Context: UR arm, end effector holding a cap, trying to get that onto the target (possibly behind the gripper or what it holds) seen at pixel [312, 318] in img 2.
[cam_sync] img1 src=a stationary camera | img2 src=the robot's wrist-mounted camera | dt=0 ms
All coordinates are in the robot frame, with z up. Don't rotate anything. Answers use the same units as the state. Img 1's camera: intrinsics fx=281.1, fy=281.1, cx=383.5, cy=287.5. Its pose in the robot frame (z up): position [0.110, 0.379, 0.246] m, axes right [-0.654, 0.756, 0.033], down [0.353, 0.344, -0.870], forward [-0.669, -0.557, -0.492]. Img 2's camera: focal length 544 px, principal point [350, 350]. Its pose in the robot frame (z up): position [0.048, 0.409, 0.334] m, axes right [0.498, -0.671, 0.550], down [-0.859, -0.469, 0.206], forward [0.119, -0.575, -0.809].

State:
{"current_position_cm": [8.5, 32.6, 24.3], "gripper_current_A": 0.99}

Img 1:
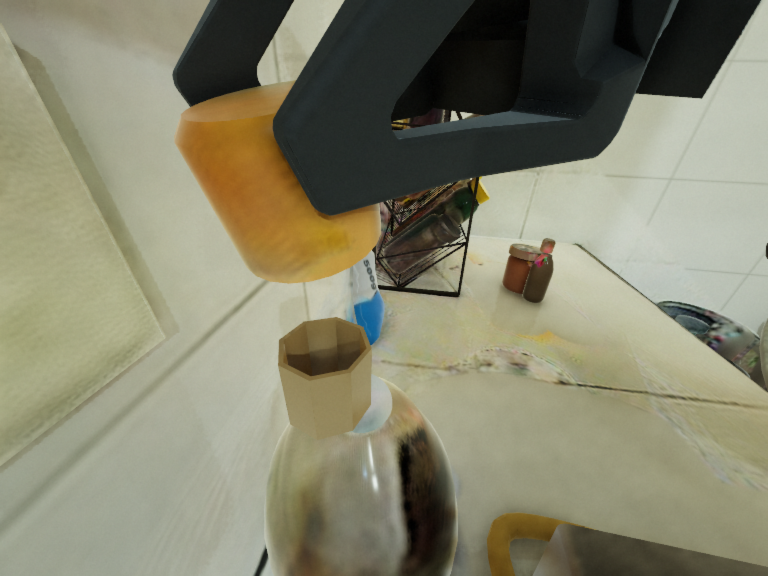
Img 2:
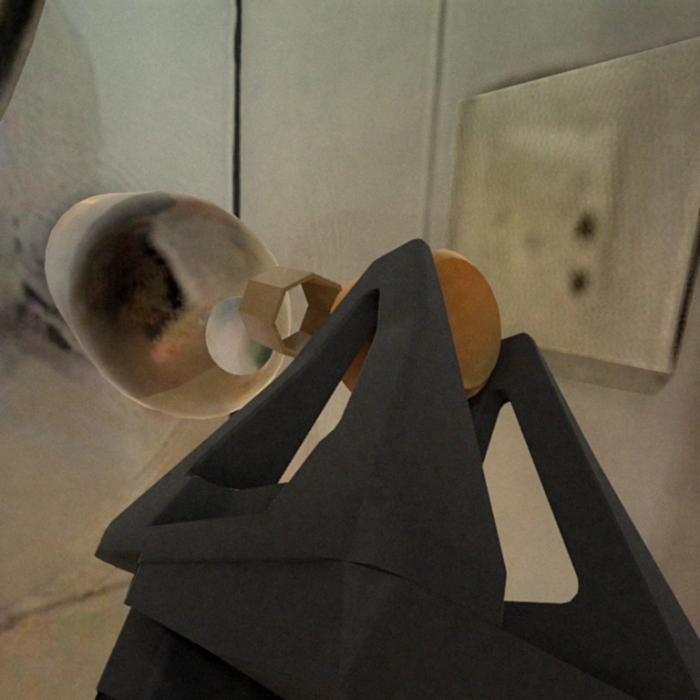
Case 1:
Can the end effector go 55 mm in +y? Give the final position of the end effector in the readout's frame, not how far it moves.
[8.5, 38.1, 24.3]
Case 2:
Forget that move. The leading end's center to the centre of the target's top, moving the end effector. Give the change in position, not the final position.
[0.0, 0.0, -3.4]
